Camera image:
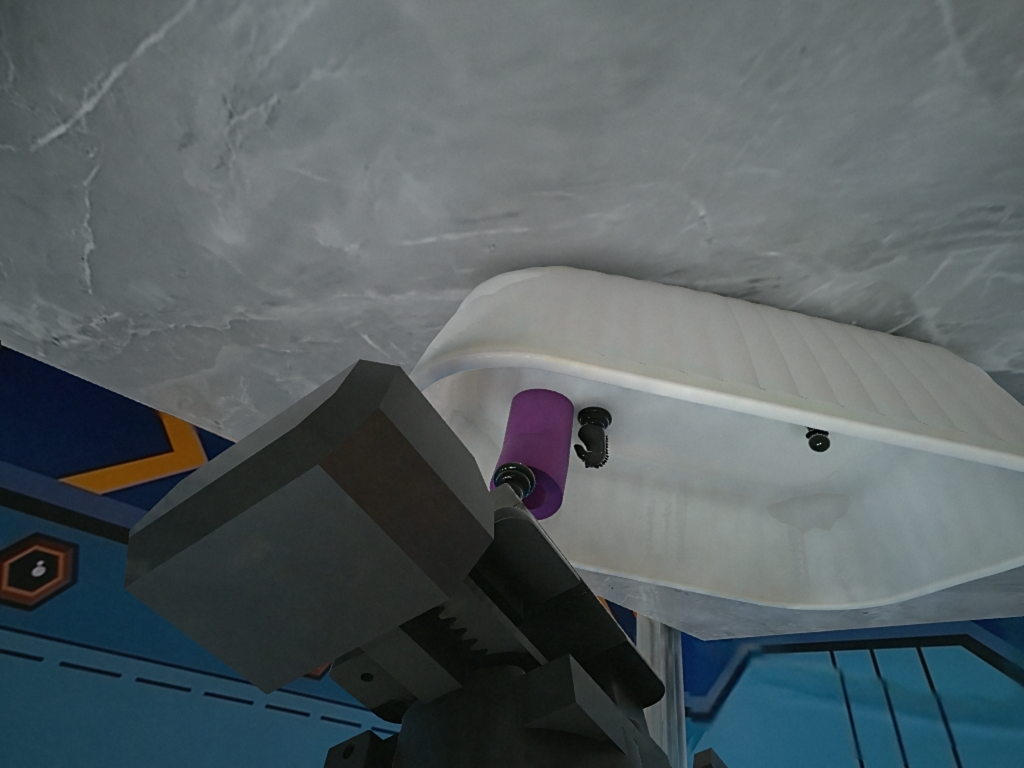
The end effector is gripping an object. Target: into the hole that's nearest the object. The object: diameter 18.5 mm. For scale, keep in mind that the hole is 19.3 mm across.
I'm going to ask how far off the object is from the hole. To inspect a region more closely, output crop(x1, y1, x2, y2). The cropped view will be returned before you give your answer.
crop(470, 400, 600, 530)
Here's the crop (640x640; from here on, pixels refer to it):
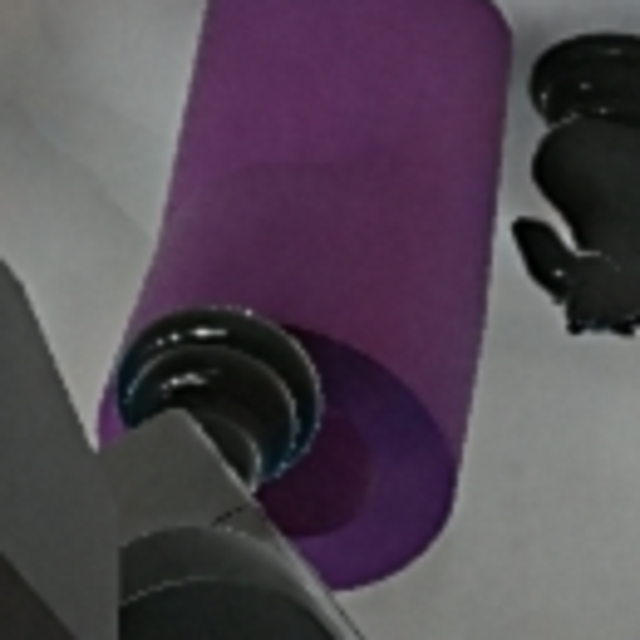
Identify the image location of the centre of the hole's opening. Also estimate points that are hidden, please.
(273, 462)
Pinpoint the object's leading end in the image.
(220, 383)
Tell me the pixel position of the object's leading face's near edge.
(241, 304)
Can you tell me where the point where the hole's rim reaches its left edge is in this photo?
(174, 432)
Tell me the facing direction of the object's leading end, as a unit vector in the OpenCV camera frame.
[0.16, -0.46, 0.87]
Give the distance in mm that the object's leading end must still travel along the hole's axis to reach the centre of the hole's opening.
5 mm
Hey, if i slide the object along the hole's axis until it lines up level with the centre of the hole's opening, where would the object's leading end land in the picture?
(231, 346)
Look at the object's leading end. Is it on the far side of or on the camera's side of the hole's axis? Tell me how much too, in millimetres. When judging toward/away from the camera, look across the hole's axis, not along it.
camera's side, 12 mm
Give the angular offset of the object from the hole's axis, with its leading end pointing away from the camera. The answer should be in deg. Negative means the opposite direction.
3
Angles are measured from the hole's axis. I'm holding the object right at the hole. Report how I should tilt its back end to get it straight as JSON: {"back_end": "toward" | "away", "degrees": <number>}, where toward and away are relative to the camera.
{"back_end": "away", "degrees": 3}
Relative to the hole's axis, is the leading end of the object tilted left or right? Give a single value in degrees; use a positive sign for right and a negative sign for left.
-2
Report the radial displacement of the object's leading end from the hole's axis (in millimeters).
14 mm
